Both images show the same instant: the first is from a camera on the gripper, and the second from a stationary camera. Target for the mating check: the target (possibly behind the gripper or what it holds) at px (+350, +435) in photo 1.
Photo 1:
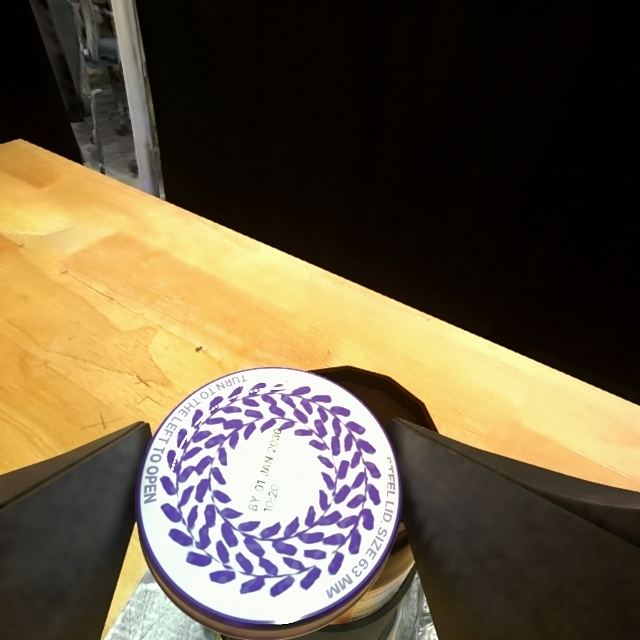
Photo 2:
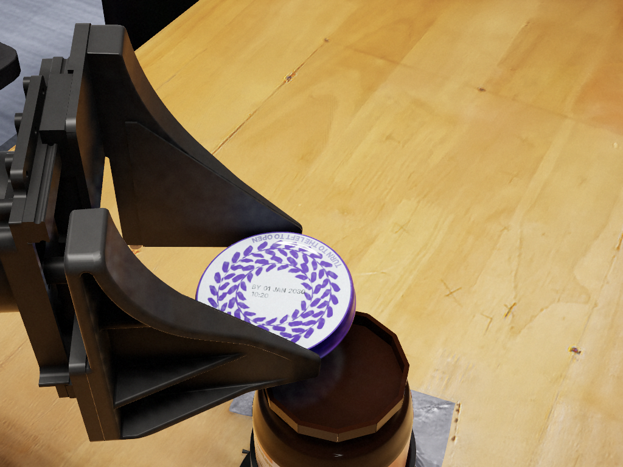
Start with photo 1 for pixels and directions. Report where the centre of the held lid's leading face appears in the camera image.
x=272, y=485

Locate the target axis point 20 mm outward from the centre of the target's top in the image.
x=359, y=397

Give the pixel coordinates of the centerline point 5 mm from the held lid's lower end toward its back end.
x=273, y=477

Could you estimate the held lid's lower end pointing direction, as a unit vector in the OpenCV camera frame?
[-0.12, 0.68, 0.72]

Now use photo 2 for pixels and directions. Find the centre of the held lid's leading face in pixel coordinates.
x=276, y=303

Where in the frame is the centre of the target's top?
x=335, y=365

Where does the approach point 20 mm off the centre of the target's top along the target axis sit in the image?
x=336, y=337

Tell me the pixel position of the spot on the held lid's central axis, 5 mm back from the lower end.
x=274, y=296

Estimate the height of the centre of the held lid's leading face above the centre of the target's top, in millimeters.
12

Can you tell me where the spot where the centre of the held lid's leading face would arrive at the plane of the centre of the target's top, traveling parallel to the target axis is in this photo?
x=277, y=320

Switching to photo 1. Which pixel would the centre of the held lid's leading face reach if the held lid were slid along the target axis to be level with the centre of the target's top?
x=272, y=505

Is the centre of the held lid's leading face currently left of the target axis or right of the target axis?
left

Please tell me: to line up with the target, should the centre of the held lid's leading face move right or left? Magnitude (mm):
20 mm right

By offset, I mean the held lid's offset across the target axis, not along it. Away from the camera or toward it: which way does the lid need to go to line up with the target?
away

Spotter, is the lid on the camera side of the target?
Yes

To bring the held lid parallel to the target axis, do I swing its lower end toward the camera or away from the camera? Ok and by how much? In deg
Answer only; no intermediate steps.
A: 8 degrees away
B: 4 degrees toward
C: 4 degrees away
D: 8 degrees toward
B

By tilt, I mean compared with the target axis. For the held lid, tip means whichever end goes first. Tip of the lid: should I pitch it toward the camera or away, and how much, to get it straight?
Toward, 4°

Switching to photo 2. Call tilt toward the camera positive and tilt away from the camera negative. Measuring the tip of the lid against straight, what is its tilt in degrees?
-2°

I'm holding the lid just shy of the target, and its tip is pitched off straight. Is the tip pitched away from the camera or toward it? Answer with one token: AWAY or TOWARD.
AWAY

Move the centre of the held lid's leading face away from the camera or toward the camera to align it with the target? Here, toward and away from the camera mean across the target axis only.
toward

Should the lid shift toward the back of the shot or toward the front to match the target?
Toward the front
